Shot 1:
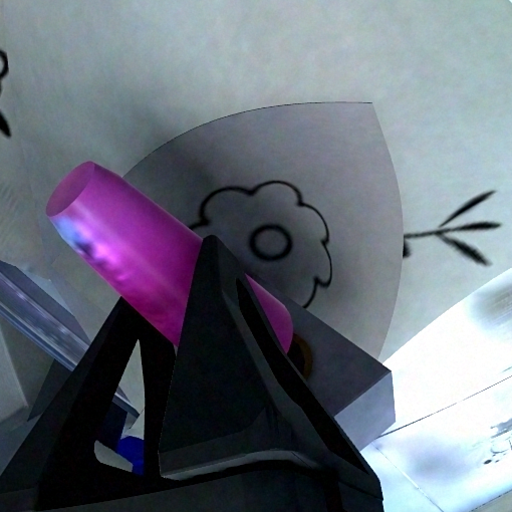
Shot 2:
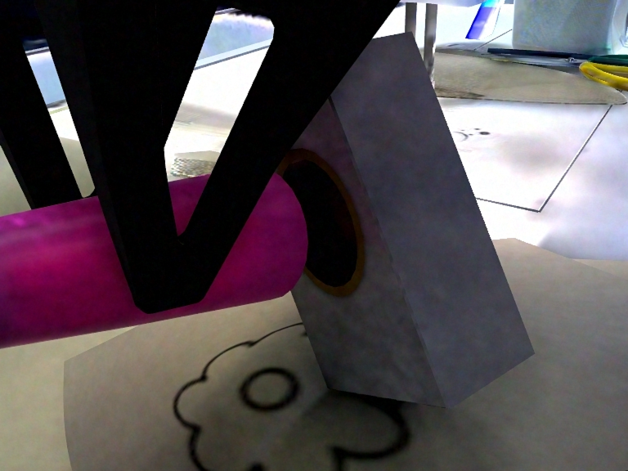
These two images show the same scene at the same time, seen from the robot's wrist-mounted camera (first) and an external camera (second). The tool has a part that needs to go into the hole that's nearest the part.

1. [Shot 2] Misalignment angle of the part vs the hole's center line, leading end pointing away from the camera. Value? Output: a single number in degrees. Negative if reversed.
20
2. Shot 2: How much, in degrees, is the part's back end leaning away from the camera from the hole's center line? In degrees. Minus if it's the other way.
-20
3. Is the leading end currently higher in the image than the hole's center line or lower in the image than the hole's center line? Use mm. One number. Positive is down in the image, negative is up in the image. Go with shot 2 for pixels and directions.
-3.1
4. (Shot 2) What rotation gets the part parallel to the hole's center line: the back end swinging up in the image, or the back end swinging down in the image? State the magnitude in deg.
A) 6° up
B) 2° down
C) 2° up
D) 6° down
D
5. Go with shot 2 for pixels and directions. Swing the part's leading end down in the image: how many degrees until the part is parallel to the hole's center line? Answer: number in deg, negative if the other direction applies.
-6
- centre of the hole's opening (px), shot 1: (256, 368)
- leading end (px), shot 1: (246, 340)
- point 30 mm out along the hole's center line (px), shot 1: (232, 311)
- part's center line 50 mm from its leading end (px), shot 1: (157, 264)
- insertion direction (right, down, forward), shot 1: [0.31, 0.75, 0.59]
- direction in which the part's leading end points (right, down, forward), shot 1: [0.52, 0.48, 0.70]
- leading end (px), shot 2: (257, 233)
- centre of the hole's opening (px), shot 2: (315, 224)
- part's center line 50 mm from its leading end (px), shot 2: (77, 268)
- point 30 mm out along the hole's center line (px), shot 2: (221, 259)
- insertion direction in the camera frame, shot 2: [0.82, -0.31, 0.47]
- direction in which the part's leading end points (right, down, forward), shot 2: [0.66, -0.14, 0.74]
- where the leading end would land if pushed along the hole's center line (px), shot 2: (312, 213)
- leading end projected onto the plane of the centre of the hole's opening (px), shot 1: (260, 372)
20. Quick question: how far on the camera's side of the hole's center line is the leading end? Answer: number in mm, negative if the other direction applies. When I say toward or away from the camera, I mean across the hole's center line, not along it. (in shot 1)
3.1
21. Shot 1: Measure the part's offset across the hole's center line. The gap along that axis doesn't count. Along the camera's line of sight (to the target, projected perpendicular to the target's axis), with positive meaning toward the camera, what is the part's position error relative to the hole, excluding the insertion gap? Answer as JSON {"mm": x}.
{"mm": 3.1}
